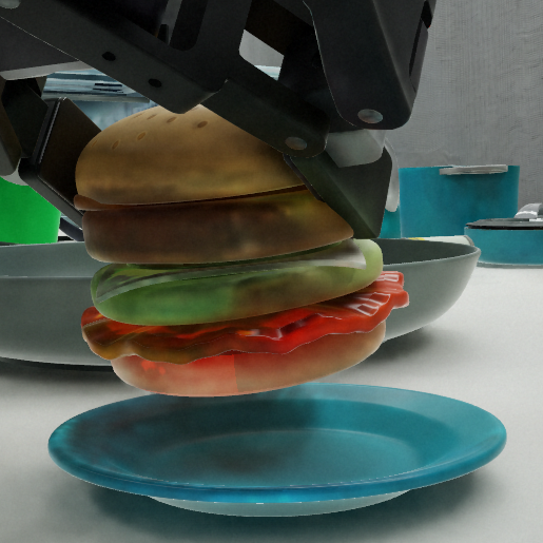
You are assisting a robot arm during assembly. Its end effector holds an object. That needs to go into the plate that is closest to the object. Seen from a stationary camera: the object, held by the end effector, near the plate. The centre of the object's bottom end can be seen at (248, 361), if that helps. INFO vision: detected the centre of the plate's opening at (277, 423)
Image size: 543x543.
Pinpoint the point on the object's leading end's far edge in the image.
(248, 333)
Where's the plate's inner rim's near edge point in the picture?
(283, 483)
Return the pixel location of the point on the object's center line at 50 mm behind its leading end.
(224, 155)
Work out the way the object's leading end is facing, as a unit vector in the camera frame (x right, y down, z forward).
[0.10, 0.97, 0.22]
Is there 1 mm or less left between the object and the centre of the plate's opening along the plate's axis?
No
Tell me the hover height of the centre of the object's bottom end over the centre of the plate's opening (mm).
10.1 mm
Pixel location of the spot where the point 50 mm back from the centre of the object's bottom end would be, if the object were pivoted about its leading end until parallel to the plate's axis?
(243, 154)
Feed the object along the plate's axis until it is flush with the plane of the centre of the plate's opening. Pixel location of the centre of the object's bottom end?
(249, 402)
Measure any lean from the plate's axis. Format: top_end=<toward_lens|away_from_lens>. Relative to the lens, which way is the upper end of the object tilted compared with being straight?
top_end=toward_lens
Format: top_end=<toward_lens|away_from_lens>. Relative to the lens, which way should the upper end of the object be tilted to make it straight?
top_end=away_from_lens
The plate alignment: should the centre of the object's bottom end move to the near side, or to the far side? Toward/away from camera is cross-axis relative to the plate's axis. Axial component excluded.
Near side
